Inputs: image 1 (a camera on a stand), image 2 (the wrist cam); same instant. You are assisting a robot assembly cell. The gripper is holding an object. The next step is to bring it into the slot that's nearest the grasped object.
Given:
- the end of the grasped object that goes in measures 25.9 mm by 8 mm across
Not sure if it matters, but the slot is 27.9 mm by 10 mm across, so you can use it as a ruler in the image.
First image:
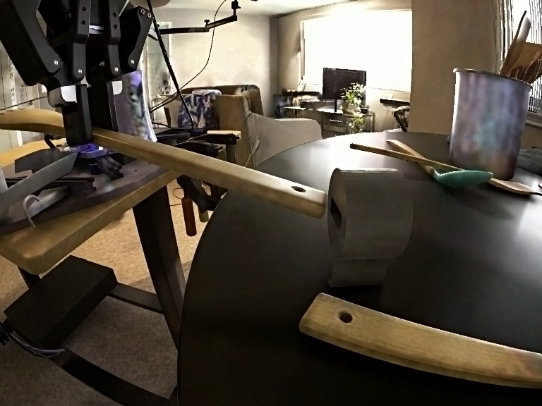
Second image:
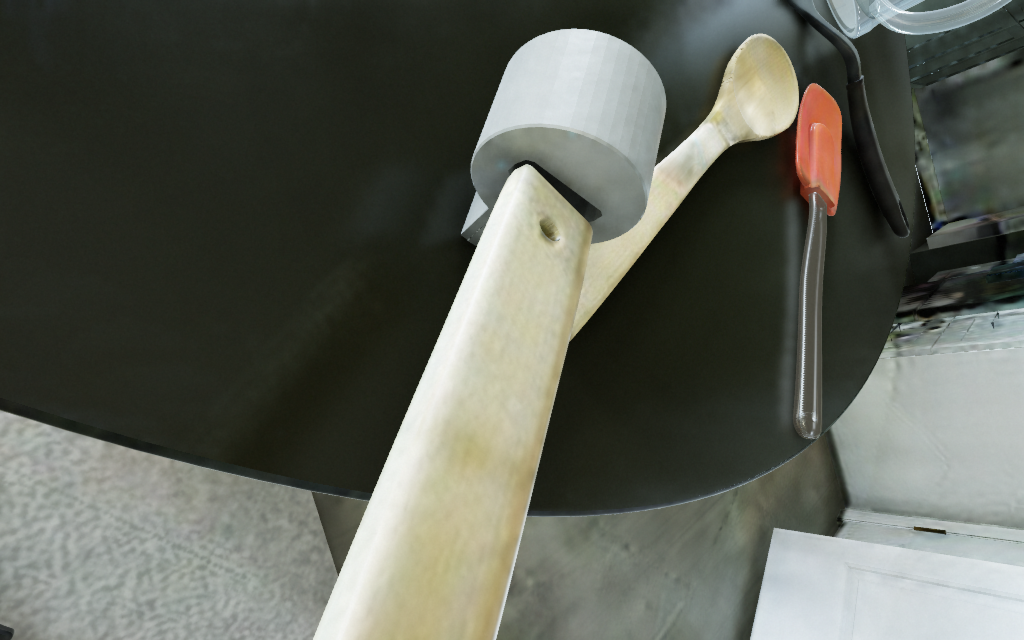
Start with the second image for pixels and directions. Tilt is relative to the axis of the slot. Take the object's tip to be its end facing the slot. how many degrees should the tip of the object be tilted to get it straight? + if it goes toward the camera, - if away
+18°

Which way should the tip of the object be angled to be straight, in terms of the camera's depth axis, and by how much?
Toward the camera, 18°

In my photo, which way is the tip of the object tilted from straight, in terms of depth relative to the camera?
Away from the camera

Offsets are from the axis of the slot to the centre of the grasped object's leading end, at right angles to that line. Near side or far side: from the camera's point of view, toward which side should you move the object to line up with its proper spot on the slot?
Far side

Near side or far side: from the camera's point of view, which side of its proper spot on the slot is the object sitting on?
Near side
